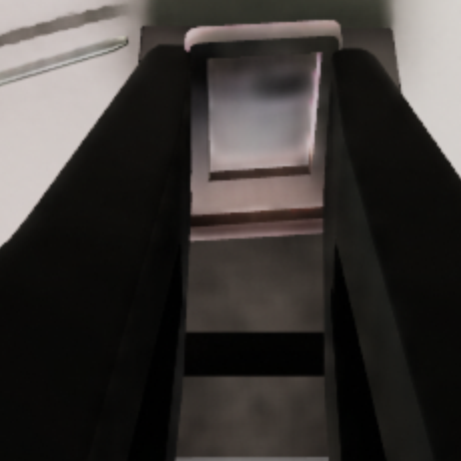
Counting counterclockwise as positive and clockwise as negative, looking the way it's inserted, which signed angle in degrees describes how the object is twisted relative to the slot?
2°
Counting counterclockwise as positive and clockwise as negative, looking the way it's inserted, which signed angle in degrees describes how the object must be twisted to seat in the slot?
-2°
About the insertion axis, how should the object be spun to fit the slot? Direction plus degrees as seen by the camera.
CW 2°
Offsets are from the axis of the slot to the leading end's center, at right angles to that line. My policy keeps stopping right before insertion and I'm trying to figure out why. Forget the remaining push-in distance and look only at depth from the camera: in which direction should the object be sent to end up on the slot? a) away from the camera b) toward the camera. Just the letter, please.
a
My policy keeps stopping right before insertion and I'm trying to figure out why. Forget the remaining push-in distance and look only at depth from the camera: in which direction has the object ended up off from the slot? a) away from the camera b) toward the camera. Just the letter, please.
b
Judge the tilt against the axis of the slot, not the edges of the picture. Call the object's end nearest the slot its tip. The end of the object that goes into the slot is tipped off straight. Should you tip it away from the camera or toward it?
toward
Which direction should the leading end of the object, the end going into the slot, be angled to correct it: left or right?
left
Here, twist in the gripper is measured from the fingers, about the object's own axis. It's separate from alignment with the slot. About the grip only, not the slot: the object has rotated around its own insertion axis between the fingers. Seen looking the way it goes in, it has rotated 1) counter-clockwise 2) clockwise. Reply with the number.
1
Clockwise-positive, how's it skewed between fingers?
-4°
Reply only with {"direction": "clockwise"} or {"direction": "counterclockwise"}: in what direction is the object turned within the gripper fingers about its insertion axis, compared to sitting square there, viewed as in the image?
{"direction": "counterclockwise"}
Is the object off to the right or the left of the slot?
It's off to the left.
